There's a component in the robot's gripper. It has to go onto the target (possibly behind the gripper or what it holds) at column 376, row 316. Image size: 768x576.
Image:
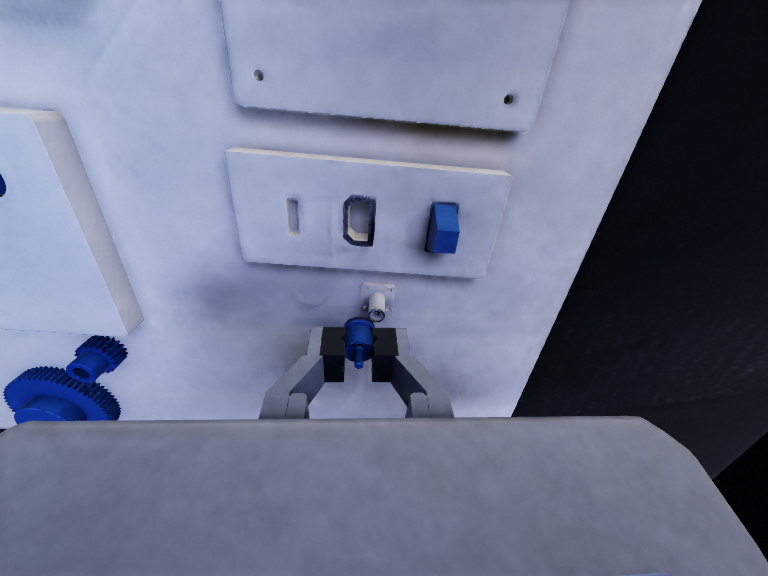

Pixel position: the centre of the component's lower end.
[359, 327]

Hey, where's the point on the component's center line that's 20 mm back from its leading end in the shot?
[358, 362]

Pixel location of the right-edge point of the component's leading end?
[374, 327]

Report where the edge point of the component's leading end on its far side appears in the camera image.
[358, 338]

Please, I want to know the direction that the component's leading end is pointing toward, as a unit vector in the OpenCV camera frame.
[-0.06, -0.63, 0.78]

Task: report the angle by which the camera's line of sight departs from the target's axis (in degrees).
37°

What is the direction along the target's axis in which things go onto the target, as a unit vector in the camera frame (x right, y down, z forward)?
[0.01, -0.53, 0.85]

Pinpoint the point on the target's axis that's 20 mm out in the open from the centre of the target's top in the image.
[375, 343]

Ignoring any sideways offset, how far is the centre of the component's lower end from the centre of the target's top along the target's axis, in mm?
13 mm

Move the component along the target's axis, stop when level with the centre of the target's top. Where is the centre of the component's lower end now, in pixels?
[361, 310]

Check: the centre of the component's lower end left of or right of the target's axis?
left

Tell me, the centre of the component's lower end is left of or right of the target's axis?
left

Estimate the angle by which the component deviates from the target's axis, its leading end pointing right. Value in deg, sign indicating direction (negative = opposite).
-4

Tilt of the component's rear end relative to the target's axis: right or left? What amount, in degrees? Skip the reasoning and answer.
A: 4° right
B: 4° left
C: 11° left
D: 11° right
A

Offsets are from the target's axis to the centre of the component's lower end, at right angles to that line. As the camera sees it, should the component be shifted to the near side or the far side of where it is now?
the far side

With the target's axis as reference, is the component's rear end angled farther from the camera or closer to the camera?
farther

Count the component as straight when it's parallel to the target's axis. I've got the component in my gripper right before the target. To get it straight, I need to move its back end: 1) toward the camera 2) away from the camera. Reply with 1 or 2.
1
